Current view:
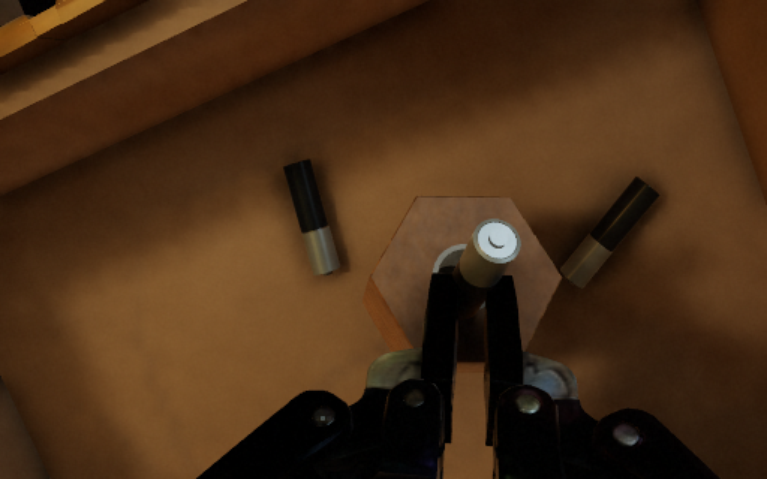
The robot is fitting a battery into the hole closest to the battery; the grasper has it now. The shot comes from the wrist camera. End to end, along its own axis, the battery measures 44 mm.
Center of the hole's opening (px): [467, 277]
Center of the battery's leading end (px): [459, 301]
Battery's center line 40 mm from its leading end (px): [494, 245]
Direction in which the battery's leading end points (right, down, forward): [-0.10, 0.39, 0.92]
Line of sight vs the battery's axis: 21°
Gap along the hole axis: 0.7 mm
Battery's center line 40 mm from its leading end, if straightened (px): [491, 272]
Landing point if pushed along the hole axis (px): [459, 302]
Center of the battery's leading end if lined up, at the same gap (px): [467, 276]
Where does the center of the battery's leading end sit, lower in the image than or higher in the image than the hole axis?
Lower
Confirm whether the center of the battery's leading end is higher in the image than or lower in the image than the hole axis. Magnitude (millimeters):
Lower, 7.0 mm
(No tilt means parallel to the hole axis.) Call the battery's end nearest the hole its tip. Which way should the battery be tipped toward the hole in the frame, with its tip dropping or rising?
rising
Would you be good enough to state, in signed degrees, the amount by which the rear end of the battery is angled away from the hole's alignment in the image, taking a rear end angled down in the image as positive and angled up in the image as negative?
-9°
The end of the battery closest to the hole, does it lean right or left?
It leans left.
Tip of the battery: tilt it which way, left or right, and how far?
2° to the right
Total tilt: 9°
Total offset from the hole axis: 7.3 mm
